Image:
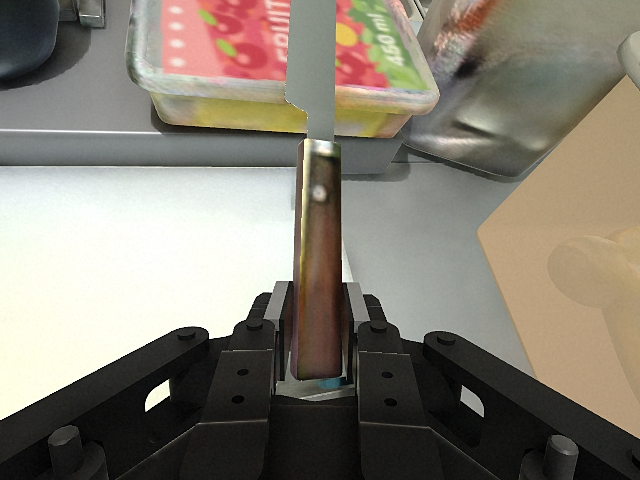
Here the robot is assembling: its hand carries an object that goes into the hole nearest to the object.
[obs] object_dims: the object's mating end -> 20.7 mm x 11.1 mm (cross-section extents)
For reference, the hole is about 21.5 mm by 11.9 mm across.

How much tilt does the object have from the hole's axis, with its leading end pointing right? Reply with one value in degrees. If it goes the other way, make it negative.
-6.3
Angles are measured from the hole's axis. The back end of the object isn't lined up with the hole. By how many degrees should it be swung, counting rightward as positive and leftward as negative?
-6.3°
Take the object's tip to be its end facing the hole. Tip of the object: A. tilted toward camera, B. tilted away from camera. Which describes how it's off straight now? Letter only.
B
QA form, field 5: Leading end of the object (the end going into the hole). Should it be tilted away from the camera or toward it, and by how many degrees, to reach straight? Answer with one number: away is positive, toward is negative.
-1.7°
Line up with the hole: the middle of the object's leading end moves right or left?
right
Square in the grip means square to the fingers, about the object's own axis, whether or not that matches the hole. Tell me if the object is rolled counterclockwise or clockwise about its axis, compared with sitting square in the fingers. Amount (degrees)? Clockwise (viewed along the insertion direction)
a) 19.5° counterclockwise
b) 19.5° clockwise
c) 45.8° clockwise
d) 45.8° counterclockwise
a
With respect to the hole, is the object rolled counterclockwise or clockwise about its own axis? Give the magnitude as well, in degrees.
counterclockwise, 2.0°
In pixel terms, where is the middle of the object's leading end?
(316, 377)
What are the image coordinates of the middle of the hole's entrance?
(349, 379)
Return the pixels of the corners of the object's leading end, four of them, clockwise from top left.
(289, 375), (334, 371), (343, 378), (296, 382)
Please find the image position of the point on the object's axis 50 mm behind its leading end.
(318, 254)
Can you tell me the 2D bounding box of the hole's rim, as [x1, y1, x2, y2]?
[319, 372, 379, 388]
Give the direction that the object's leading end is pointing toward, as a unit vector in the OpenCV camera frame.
[-0.01, 1.00, -0.07]
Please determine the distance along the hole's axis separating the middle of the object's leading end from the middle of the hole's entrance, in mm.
2.3 mm
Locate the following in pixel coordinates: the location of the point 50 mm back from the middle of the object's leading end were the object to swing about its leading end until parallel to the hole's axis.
(305, 255)
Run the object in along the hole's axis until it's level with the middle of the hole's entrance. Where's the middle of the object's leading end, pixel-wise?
(316, 382)
